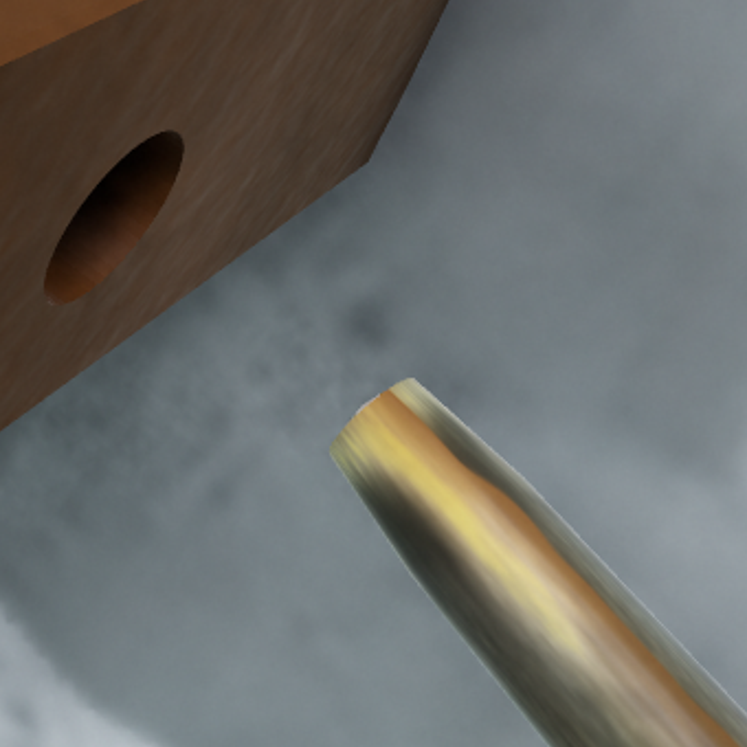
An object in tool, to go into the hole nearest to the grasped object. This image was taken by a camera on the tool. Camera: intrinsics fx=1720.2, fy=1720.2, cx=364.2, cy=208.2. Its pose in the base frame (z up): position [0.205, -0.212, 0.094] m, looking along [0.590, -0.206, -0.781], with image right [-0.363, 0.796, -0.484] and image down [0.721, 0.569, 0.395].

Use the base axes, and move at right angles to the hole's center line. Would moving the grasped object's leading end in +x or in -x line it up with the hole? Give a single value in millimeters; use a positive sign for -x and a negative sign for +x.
+4.9
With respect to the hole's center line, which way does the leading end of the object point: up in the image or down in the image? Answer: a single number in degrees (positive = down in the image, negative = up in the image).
-12
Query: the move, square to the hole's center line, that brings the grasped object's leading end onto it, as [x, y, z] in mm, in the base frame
[-4.9, 0.0, 5.2]
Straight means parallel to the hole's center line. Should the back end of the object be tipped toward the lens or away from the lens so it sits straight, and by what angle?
Away from the lens, 5°
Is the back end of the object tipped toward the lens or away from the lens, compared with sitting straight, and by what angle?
Toward the lens, 5°
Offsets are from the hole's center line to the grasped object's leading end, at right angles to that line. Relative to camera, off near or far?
Far
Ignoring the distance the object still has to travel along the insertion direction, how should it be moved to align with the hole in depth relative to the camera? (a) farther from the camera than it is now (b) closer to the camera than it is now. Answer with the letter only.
b
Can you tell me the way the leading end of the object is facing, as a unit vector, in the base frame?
[-0.10, -0.97, -0.21]
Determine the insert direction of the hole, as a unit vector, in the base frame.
[0.00, -1.00, 0.00]
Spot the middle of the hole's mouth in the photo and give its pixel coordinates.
(115, 218)
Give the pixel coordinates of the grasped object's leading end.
(362, 405)
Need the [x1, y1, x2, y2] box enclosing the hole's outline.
[43, 130, 183, 305]
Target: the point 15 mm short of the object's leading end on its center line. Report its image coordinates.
(565, 642)
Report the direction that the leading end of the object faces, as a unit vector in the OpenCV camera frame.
[-0.64, -0.71, 0.31]
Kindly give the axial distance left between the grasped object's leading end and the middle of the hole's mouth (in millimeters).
13.7 mm
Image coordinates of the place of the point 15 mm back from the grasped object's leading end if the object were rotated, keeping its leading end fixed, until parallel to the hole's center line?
(612, 590)
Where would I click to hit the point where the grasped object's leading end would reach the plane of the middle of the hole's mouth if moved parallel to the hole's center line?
(149, 246)
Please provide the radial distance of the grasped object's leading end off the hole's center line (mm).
7.1 mm
